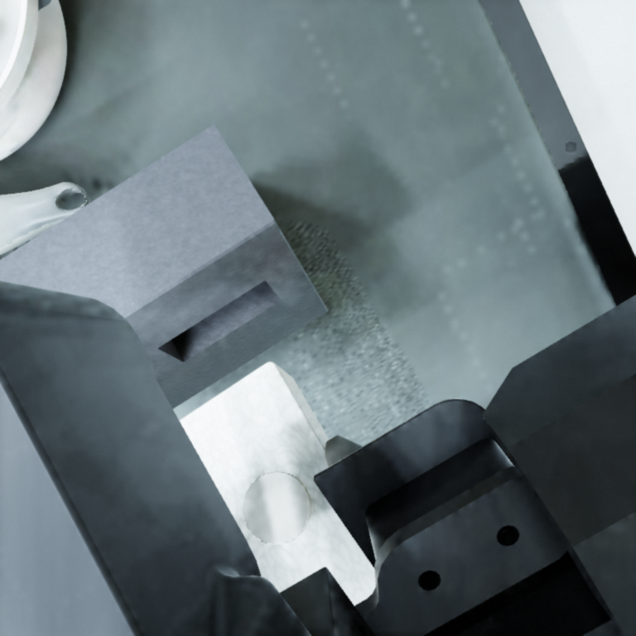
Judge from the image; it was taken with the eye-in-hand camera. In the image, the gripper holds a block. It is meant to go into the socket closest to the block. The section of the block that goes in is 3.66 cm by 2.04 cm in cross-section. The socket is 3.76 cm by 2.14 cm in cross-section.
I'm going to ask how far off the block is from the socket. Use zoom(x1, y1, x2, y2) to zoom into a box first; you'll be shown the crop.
zoom(40, 246, 430, 636)
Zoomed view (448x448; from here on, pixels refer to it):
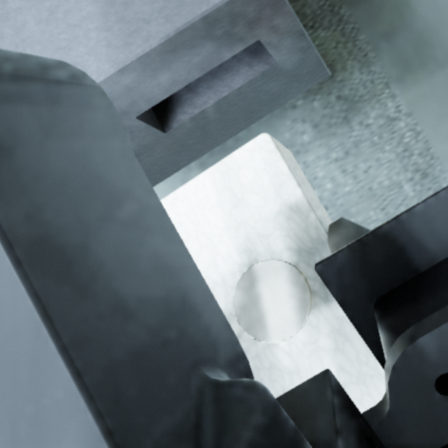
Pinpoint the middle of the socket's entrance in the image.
[209, 88]
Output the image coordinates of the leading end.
[218, 177]
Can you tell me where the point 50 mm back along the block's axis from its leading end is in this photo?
[316, 359]
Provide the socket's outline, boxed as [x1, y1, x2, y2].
[134, 39, 277, 133]
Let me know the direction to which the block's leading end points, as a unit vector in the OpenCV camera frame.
[-0.50, -0.78, 0.37]
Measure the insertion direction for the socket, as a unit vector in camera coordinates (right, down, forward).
[-0.50, -0.81, 0.30]
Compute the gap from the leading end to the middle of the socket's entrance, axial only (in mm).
24 mm
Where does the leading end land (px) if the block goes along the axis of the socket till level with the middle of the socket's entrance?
[176, 101]
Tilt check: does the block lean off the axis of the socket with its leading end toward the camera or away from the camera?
away
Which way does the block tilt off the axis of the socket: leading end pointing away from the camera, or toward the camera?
away
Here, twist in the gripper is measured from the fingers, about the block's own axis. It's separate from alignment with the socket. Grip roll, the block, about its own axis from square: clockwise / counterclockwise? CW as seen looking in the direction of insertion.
clockwise
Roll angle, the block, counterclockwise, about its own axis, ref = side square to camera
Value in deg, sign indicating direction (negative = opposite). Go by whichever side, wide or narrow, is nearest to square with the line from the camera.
13
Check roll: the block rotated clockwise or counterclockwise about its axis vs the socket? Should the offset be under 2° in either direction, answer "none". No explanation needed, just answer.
none
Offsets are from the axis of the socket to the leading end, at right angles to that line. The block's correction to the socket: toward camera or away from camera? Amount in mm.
Away from camera, 3 mm.
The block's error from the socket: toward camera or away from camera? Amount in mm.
Toward camera, 3 mm.
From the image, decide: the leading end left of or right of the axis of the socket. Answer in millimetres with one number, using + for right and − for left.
-9
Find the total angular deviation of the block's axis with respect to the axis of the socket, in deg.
4°
